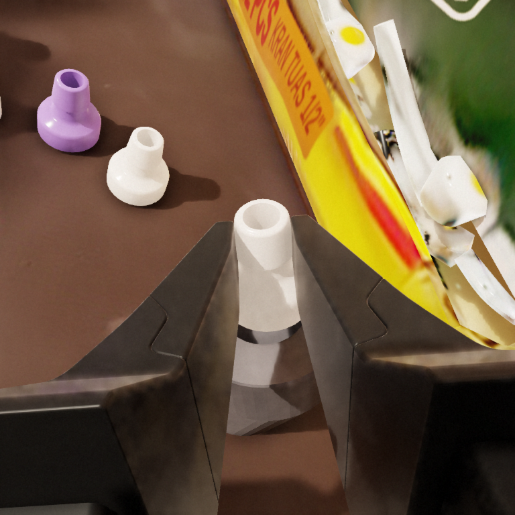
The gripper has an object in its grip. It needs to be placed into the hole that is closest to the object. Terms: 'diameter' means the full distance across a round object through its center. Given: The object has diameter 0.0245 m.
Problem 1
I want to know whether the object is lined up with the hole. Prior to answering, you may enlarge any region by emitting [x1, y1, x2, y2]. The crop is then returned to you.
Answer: [90, 150, 400, 460]
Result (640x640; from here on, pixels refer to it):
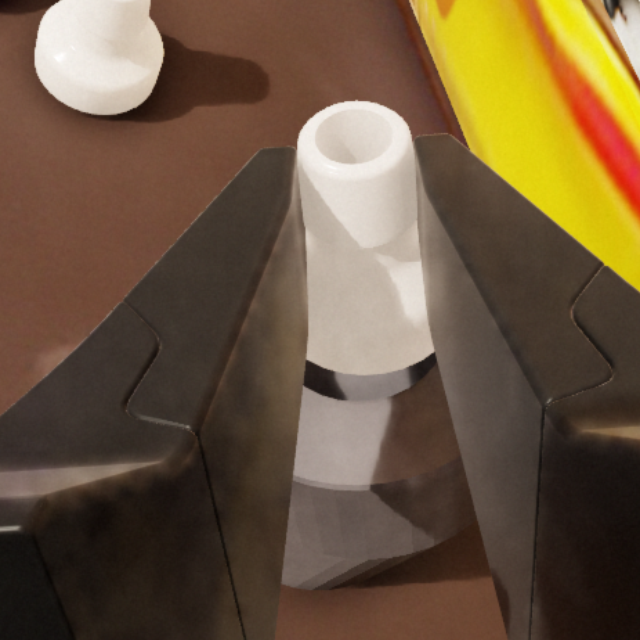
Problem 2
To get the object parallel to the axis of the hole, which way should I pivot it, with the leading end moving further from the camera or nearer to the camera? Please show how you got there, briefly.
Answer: Leading end at (367, 295)
20 mm back along its center line: (358, 189)
If it were straight, that would be at (358, 192)
The difference has a component of 3.9 px further from the camera
At about 6.72 px/mm, that's 3.9 / 6.72 = 0.6 mm
Its rear end leans asin(0.6 / 20) = 2° that way, so its leading end points nearer to the camera
=> further
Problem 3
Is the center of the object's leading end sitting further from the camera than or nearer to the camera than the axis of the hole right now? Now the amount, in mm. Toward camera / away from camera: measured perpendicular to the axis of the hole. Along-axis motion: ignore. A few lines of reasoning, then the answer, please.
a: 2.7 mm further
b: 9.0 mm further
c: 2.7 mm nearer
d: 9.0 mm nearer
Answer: Leading end at (367, 295), hole at (359, 322)
Gap along the axis ≈ 19.6 mm
Pushed straight in, it lands at (374, 375)
Its miss has a component of 53.2 px nearer to the camera
Scale that way ≈ 5.88 px/mm
Offset = 53.2 / 5.88 = 9.0 mm
=> d
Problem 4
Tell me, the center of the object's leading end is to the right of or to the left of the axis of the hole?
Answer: right
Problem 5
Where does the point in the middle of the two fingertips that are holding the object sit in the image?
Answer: (346, 183)
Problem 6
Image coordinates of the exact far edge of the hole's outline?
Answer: (353, 253)
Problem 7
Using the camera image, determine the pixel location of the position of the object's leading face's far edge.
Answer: (360, 222)
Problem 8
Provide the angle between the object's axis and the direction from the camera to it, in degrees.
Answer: 37
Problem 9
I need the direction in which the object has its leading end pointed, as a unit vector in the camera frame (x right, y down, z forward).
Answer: [0.07, 0.65, 0.75]
